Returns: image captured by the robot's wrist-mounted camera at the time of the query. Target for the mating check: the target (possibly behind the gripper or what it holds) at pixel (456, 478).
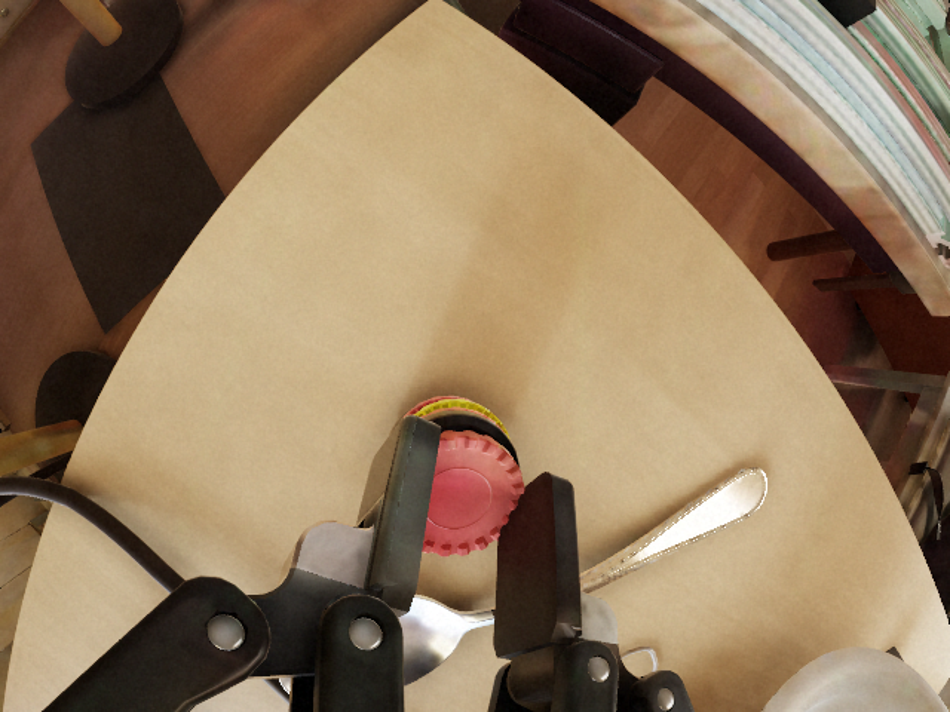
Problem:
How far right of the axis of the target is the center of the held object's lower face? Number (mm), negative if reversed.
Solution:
-1.6
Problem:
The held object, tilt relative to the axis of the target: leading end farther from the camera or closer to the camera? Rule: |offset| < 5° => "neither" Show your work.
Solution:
If it were straight, the held object would be seen about 21° from end-on
It's seen about 30° from end-on
Its tail end leans 30 - 21 = 9° farther from the camera, so its leading end points closer to the camera
Answer: closer
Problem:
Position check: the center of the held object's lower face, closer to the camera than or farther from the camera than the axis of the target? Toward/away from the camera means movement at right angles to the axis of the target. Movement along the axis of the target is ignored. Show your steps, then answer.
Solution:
Leading end at [454, 491], target at [456, 478]
Gap along the axis ≈ 2.6 mm
Pushed straight on, it lands at [453, 487]
Its miss has a component of 7.8 px farther from the camera
Scale that way ≈ 3.86 px/mm
Offset = 7.8 / 3.86 = 2.0 mm
Answer: farther
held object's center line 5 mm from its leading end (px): [458, 501]
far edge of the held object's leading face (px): [473, 541]
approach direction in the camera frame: [-0.16, -0.05, 0.99]
